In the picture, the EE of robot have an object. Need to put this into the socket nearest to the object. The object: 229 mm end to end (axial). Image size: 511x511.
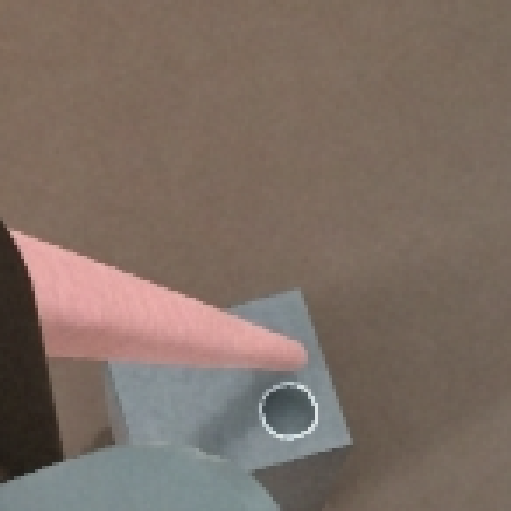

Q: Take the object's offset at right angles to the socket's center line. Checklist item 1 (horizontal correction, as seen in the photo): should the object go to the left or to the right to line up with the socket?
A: Left
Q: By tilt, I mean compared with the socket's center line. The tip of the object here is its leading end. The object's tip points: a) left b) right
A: b
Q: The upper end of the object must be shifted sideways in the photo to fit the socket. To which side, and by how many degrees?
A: Right, 11°
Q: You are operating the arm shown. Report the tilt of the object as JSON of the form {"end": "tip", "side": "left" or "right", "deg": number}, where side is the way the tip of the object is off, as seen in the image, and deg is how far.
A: {"end": "tip", "side": "right", "deg": 11}
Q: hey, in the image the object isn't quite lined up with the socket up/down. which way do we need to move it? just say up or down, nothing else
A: down
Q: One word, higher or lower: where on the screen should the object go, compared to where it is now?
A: lower
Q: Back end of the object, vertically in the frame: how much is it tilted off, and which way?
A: 11°, down
